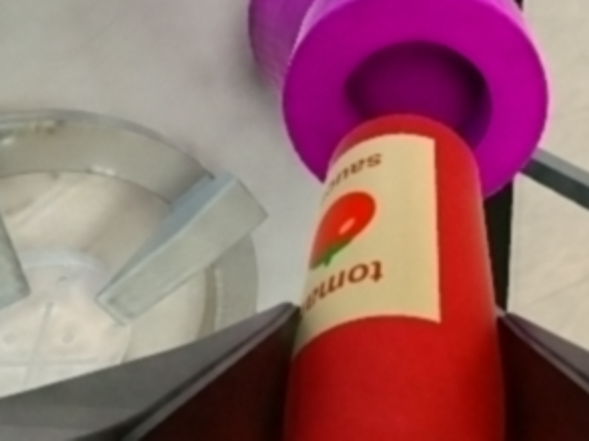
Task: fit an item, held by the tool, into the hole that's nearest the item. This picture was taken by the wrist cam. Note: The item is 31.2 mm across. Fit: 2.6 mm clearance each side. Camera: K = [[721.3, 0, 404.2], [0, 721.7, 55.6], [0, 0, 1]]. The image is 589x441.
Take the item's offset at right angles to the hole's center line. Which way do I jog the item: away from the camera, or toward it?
toward
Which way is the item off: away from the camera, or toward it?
away
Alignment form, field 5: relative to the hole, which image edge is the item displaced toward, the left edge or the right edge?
Left edge
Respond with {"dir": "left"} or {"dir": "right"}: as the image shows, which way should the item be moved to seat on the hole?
{"dir": "right"}
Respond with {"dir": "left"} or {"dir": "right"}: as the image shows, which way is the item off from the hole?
{"dir": "left"}
